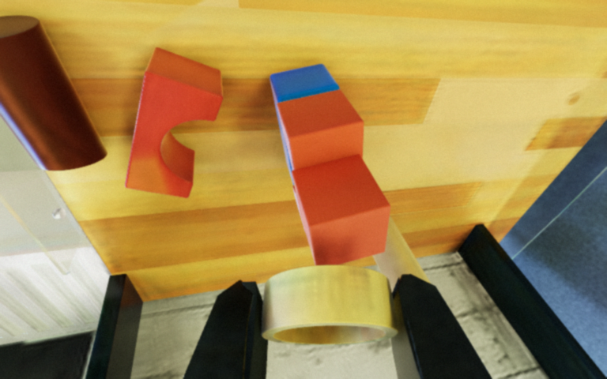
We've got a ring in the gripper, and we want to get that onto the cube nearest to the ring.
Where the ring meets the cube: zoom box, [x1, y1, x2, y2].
[140, 69, 450, 379]
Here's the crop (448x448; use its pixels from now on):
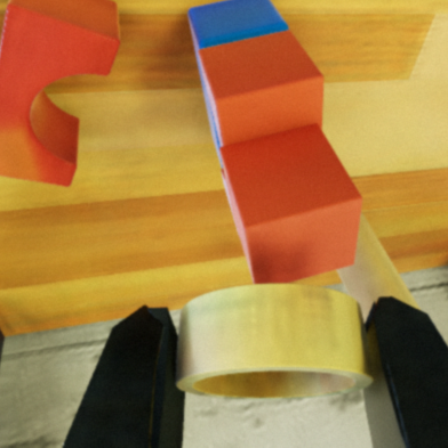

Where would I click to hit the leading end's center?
(269, 315)

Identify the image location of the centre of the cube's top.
(305, 250)

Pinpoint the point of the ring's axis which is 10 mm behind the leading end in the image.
(272, 361)

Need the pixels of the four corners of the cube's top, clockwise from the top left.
(244, 229), (365, 197), (355, 266), (256, 294)

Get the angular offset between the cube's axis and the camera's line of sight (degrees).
58

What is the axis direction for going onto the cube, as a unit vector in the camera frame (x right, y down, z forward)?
[-0.23, -0.67, 0.71]

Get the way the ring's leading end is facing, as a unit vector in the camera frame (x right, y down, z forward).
[-0.01, -0.82, 0.58]

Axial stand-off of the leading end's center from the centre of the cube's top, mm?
14 mm

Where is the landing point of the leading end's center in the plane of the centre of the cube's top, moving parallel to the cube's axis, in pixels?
(253, 263)

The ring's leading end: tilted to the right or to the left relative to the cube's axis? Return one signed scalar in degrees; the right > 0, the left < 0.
15

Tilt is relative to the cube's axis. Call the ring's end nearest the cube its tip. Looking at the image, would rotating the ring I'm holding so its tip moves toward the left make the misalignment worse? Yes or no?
No

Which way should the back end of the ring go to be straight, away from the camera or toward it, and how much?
Toward the camera, 8 degrees.

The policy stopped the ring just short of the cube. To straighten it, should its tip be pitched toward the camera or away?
Its tip should be pitched away from the camera.

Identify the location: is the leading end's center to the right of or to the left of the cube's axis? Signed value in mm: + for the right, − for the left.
-14
